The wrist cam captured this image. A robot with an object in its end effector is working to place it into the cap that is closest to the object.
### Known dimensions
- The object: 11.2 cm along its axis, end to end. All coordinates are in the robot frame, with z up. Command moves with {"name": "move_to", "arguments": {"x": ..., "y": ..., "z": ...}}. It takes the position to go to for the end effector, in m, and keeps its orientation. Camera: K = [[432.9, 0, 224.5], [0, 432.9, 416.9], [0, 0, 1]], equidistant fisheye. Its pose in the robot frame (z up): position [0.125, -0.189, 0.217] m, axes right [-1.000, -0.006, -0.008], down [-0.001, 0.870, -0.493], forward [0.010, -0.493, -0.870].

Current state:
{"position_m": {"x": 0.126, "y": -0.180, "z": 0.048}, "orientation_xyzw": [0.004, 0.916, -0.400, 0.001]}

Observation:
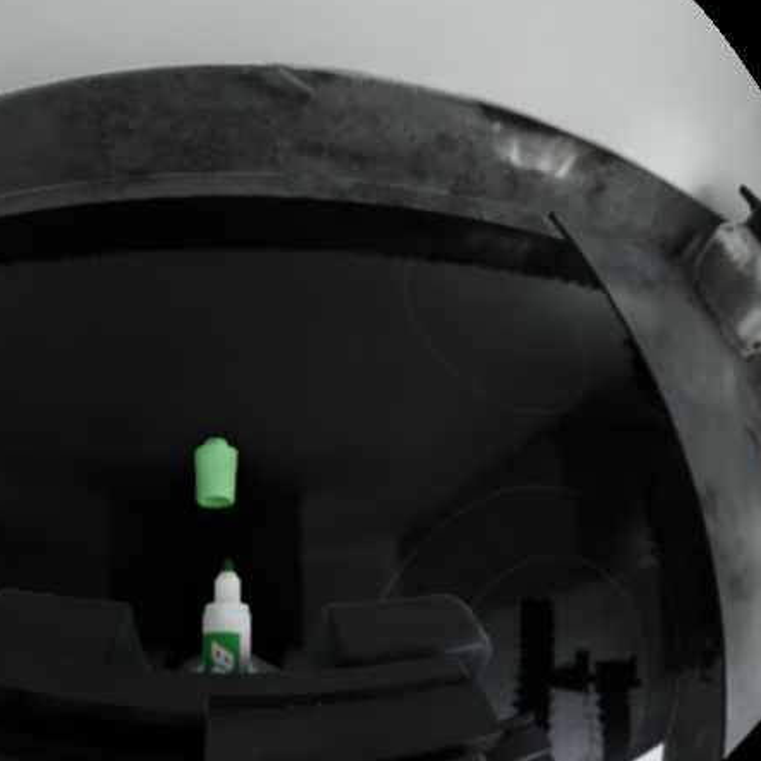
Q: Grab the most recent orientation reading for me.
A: [0.004, 0.916, -0.400, 0.001]
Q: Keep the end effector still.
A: {"name": "move_to", "arguments": {"x": 0.126, "y": -0.180, "z": 0.048}}
